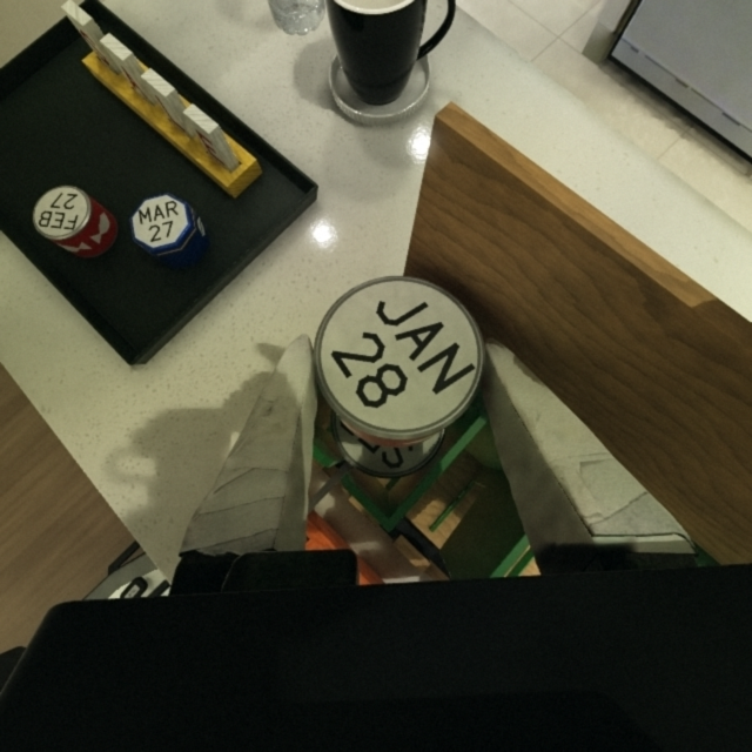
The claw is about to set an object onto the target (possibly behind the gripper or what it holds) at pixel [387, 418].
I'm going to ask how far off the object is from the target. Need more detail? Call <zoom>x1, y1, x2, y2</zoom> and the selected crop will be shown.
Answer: <zoom>230, 230, 560, 560</zoom>
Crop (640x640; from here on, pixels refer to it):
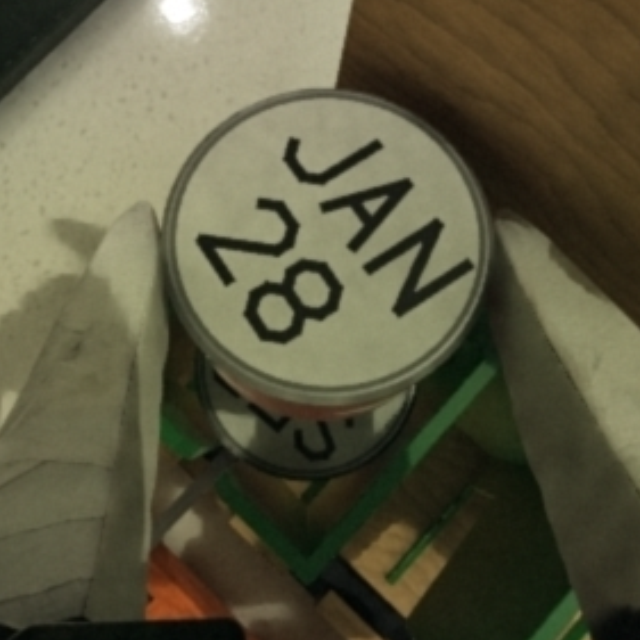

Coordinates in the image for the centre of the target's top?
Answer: (305, 364)

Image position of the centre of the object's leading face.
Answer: (318, 290)

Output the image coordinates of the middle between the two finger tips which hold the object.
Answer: (322, 229)

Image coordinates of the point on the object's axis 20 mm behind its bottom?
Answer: (322, 263)

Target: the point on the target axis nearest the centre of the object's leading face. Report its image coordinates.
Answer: (305, 358)

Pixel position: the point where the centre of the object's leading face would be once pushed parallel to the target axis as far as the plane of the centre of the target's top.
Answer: (317, 304)

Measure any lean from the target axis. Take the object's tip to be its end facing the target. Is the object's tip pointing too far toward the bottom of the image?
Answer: Yes

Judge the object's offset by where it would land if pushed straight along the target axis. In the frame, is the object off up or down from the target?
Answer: up

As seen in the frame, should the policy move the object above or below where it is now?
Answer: Below
